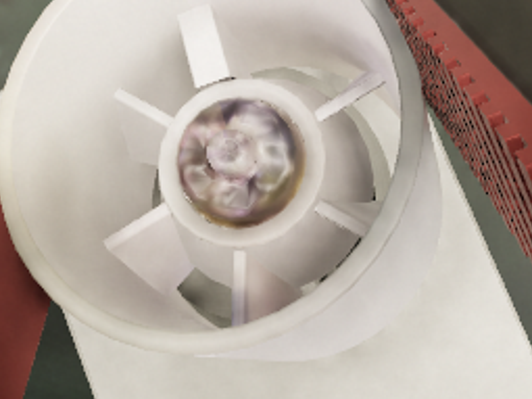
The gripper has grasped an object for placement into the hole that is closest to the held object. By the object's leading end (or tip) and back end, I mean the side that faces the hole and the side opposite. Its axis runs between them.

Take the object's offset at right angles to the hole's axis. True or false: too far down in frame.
False
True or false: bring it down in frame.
True
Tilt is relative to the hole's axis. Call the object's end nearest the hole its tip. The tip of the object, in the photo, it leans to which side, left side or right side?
right
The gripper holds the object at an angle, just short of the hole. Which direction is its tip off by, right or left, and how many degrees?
Right, 14 degrees
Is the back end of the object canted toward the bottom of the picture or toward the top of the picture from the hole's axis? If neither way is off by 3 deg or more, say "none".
Up
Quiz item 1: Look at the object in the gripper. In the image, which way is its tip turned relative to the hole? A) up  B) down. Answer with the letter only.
B
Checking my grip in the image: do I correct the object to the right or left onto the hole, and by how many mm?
Left, 5.5 mm
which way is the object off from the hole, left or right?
right
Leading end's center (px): [283, 199]
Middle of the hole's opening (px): [253, 201]
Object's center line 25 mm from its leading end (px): [250, 170]
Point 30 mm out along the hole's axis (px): [253, 206]
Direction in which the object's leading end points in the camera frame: [0.32, 0.32, 0.89]
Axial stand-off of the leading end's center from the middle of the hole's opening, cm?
Hard to tell when looking along the axis: about 1.90 to 3.80 cm. A look from the side would help.
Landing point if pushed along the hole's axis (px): [279, 196]
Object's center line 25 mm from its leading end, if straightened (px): [289, 204]
